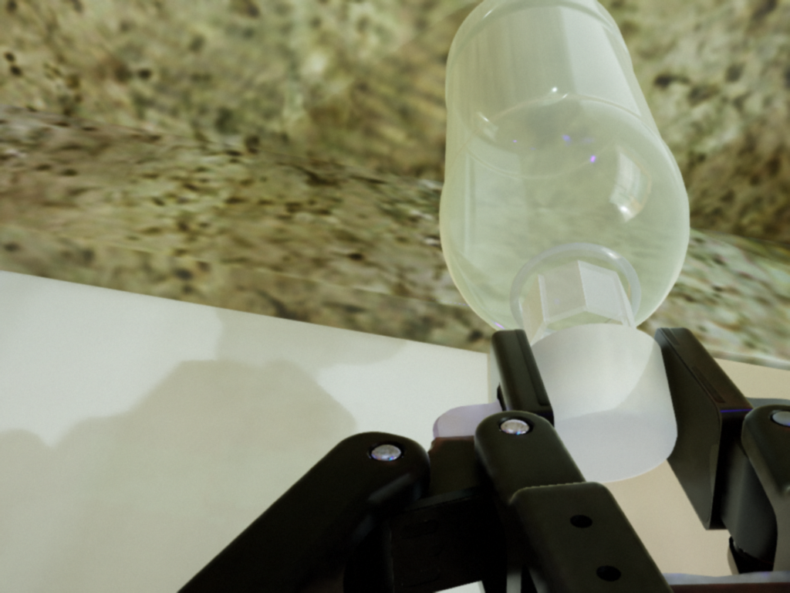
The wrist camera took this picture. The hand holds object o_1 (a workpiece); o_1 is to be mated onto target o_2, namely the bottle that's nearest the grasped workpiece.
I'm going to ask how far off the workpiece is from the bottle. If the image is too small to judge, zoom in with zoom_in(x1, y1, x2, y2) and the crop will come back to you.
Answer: zoom_in(500, 280, 740, 520)
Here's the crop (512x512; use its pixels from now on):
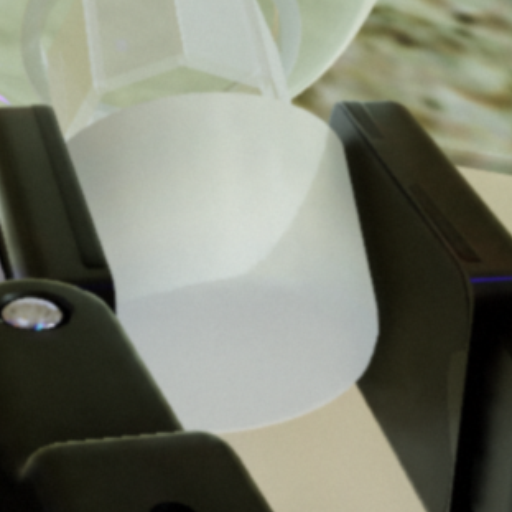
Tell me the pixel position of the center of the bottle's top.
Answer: [178, 150]
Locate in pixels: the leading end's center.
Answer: [190, 182]
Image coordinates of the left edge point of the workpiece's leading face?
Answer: [39, 204]
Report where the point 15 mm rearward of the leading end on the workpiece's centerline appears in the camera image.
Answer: [214, 326]
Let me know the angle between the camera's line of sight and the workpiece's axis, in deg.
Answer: 57°
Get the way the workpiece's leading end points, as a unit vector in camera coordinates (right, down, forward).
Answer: [0.01, -0.78, 0.63]
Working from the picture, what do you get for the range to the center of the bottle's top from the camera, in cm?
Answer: 17.7 cm
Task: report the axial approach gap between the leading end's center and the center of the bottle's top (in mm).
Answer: 4.7 mm
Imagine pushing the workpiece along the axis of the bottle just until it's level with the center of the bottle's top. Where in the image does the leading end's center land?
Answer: [184, 149]
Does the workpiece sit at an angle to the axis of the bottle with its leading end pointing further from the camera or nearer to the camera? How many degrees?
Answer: nearer, 16°
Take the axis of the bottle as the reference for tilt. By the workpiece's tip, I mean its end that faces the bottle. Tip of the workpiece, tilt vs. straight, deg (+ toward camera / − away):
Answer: 16°
